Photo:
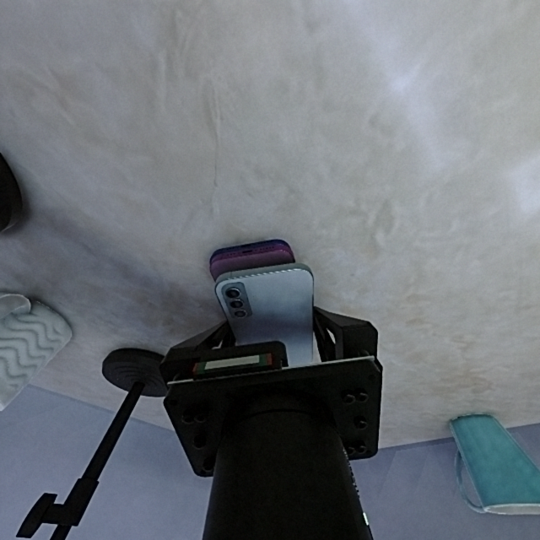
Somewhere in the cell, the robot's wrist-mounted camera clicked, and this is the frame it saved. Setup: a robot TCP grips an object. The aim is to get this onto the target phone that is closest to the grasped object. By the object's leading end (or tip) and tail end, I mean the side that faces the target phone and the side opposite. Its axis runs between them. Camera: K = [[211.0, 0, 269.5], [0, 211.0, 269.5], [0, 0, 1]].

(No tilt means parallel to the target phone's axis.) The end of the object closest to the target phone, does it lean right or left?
It leans left.
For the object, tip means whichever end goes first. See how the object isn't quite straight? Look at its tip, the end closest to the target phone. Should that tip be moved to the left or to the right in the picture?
Right
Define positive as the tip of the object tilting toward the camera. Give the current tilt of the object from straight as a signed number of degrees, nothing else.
4
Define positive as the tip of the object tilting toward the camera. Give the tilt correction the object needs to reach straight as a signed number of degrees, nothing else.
-4
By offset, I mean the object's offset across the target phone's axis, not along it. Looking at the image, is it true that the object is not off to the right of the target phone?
No
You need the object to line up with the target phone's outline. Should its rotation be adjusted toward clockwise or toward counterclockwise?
It should be adjusted toward counterclockwise.
